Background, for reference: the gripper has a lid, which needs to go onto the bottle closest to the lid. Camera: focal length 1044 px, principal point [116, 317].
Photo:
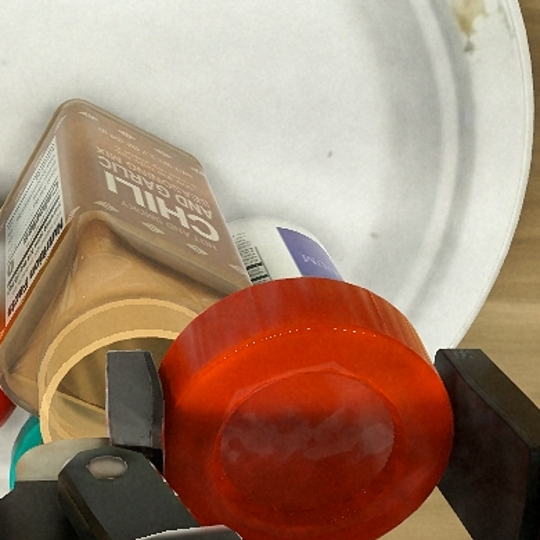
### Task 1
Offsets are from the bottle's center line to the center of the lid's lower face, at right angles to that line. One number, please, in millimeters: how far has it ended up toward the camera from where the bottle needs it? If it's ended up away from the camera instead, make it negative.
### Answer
+9.3 mm

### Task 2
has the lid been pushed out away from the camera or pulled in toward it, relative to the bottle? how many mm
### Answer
pulled in toward the camera, 9.3 mm

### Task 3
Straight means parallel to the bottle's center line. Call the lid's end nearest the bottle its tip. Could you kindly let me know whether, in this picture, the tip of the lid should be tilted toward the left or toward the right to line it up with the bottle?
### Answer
The tip should be tilted toward the left.

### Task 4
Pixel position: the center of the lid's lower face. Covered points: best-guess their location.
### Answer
[290, 398]

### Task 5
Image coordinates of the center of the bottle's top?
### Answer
[142, 417]

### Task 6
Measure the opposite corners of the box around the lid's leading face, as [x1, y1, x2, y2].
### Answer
[152, 276, 428, 506]

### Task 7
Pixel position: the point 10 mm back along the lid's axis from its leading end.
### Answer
[303, 436]

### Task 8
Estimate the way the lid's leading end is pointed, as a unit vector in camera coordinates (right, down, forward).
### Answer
[-0.04, -0.49, 0.87]

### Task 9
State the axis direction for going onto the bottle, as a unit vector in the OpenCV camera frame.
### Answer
[-0.10, -0.50, 0.86]

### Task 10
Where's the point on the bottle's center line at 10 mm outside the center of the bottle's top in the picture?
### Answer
[149, 450]

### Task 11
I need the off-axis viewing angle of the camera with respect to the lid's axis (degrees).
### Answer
36 degrees

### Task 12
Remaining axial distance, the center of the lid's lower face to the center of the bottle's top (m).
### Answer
0.0196 m

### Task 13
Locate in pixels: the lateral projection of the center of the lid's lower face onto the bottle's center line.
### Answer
[156, 486]

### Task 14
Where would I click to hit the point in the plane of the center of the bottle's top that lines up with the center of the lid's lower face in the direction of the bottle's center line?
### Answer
[263, 335]

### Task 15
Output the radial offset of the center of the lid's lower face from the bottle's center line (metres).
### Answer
0.0264 m
